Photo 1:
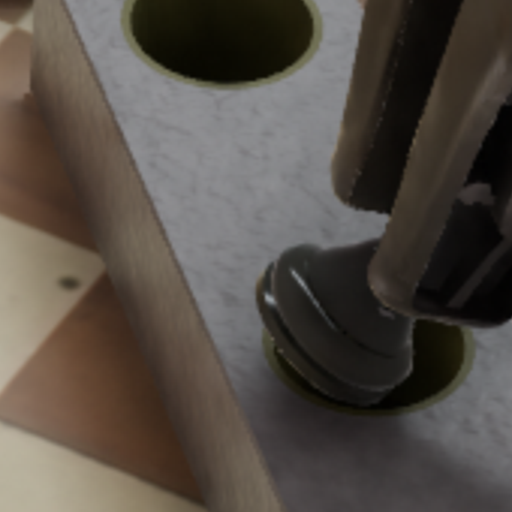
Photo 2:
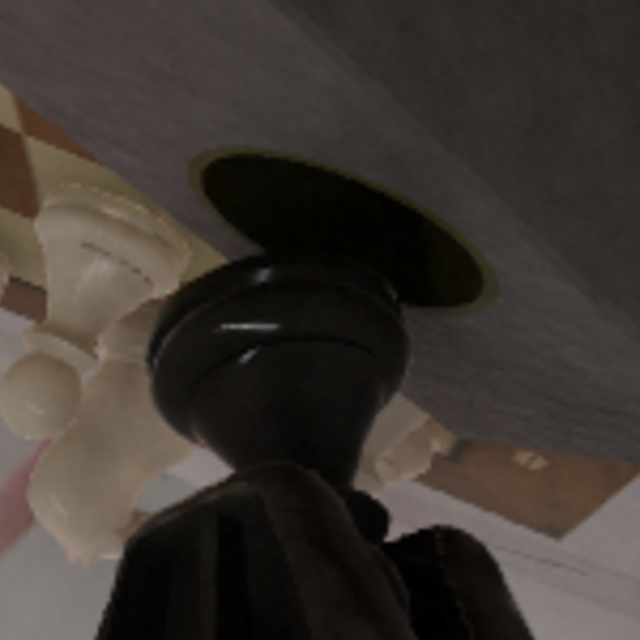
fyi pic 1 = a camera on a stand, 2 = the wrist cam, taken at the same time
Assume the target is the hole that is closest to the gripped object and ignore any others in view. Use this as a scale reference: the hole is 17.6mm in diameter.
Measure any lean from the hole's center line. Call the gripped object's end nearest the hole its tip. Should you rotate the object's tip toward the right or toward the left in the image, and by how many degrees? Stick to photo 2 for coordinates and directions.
Toward the right, 29°
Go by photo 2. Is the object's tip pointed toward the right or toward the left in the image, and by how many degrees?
Toward the left, 29°
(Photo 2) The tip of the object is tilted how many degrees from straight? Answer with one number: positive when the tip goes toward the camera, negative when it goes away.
-25°
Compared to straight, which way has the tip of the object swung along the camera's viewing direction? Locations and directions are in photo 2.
Away from the camera
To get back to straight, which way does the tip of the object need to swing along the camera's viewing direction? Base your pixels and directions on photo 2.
Toward the camera
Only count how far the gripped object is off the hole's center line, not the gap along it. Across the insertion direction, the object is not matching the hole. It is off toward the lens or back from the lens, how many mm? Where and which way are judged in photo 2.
Back from the lens, 6.7 mm.
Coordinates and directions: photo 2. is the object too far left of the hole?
yes
